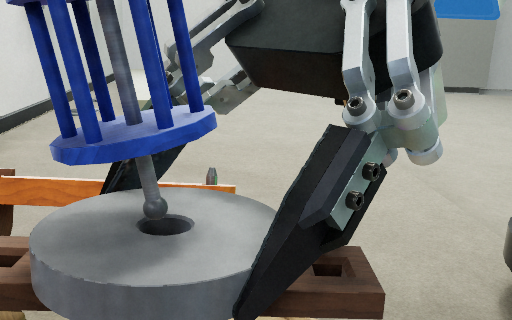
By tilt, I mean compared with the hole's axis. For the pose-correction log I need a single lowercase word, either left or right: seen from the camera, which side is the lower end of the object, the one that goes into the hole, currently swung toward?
right
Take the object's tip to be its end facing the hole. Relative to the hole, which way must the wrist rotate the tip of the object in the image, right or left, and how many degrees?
Left, 12.2 degrees
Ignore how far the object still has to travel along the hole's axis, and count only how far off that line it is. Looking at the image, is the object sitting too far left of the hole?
Yes
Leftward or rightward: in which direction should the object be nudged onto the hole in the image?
Rightward
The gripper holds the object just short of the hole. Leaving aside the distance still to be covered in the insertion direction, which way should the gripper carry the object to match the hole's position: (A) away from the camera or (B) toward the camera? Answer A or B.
B
